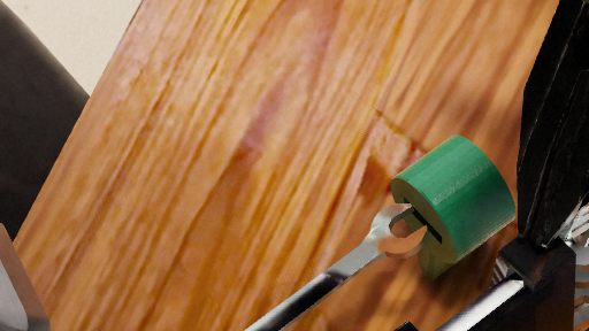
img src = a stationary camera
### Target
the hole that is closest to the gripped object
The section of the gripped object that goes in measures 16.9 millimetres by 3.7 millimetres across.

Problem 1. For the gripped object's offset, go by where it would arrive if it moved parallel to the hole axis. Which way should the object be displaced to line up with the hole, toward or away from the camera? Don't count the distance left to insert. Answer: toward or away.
away
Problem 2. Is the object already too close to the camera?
Yes
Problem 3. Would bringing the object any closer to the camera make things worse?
Yes
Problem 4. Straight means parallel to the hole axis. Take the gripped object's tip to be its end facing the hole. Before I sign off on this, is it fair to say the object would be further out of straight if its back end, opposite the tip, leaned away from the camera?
Yes
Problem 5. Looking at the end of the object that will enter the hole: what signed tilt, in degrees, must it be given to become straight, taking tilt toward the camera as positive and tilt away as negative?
-9°
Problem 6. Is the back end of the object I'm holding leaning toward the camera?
No.
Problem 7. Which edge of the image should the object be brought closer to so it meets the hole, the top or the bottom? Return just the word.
bottom
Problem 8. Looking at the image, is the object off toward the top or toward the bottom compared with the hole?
It's off toward the top of the image.
